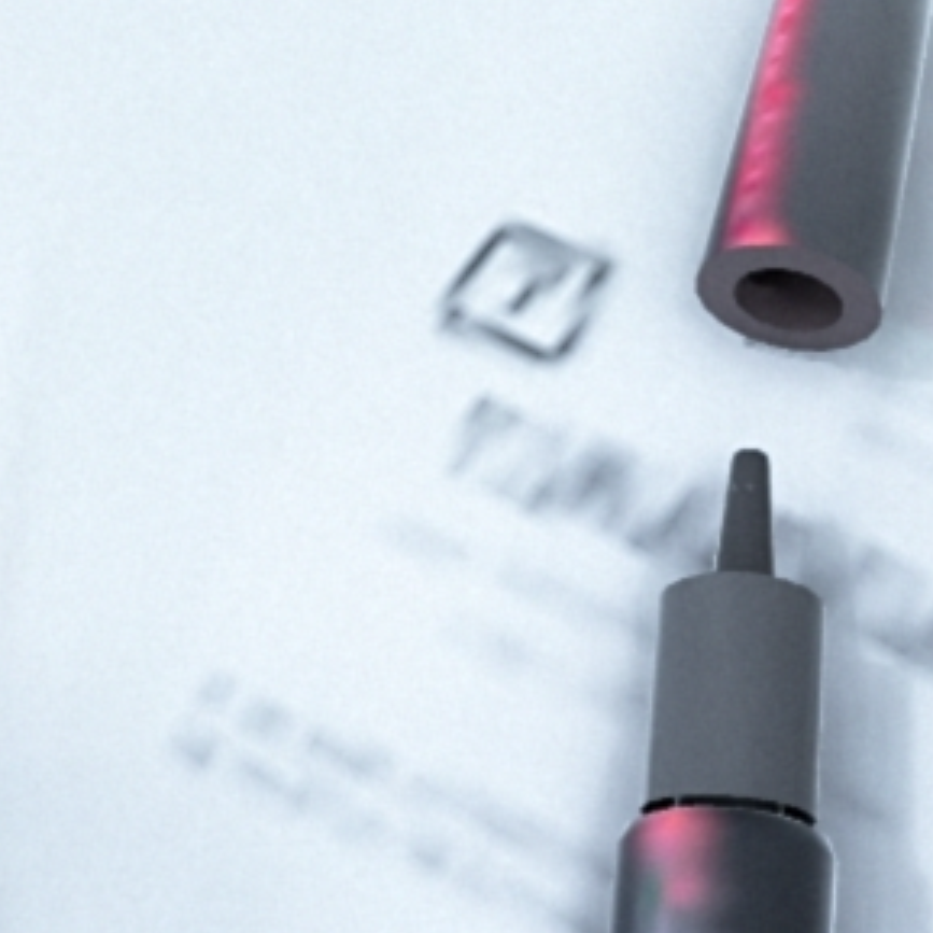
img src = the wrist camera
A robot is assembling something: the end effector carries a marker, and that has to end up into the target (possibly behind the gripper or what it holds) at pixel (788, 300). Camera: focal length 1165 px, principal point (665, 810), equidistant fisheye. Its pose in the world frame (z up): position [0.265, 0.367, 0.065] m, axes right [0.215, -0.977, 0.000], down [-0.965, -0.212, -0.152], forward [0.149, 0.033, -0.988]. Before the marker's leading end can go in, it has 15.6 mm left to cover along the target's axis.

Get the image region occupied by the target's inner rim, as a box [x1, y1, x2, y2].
[733, 267, 844, 331]
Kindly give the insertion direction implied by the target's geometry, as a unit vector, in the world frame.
[1.00, 0.00, 0.02]
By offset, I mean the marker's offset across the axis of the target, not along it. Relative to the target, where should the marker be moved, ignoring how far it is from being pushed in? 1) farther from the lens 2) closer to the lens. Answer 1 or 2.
1
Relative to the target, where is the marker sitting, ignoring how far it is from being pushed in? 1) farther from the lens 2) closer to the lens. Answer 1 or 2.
2
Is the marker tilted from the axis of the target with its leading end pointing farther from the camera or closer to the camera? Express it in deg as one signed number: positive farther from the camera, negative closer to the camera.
5.6
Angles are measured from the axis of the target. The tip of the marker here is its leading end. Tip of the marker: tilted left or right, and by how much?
Left by 7.7°
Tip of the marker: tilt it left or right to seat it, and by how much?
Right by 7.7°
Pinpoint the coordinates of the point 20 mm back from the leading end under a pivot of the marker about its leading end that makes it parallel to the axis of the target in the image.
(694, 712)
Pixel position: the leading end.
(750, 455)
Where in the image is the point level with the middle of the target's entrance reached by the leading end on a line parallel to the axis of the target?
(788, 286)
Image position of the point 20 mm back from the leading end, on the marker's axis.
(735, 710)
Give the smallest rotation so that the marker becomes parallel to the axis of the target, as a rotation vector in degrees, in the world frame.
[0, -5, -8]
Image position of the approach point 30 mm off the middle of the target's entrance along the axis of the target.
(713, 645)
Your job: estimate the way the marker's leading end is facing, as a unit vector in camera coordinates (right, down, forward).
[0.08, -0.97, 0.23]
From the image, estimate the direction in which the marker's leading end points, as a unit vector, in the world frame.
[0.99, 0.14, -0.08]
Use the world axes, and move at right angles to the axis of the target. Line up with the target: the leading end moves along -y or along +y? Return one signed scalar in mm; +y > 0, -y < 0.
-0.2
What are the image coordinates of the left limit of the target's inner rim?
(733, 288)
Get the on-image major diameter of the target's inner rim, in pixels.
112
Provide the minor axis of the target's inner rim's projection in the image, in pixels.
60
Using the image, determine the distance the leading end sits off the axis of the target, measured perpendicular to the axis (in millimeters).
2.1
